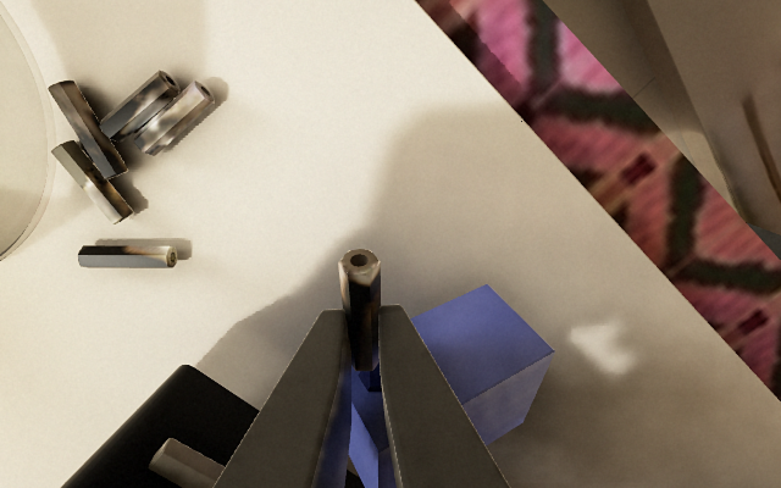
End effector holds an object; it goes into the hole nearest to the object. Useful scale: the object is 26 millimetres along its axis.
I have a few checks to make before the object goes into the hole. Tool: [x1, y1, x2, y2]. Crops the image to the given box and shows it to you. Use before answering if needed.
[280, 230, 480, 430]
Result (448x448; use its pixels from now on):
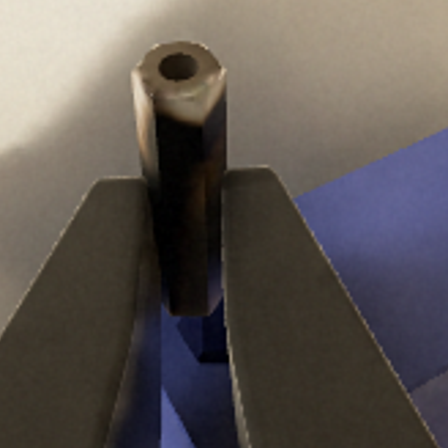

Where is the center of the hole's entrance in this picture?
[224, 324]

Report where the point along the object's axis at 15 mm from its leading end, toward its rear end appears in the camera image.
[184, 174]

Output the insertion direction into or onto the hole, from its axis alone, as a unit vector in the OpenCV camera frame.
[-0.02, 0.75, 0.66]

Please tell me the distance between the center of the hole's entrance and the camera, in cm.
8.7 cm

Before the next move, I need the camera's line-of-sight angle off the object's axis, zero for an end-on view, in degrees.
34

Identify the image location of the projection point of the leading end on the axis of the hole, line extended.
[224, 306]

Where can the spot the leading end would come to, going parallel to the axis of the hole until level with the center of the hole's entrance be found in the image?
[191, 308]

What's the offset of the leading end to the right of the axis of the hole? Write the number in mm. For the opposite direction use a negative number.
-2.8

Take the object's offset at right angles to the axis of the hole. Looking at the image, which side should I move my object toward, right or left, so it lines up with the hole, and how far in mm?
Right, 2.8 mm

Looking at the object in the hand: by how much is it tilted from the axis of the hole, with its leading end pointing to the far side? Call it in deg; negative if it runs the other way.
0

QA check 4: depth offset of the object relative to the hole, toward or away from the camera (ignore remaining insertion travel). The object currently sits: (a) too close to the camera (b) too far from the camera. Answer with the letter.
b

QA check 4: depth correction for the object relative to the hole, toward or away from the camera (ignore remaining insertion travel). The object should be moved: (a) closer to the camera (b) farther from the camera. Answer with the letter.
a
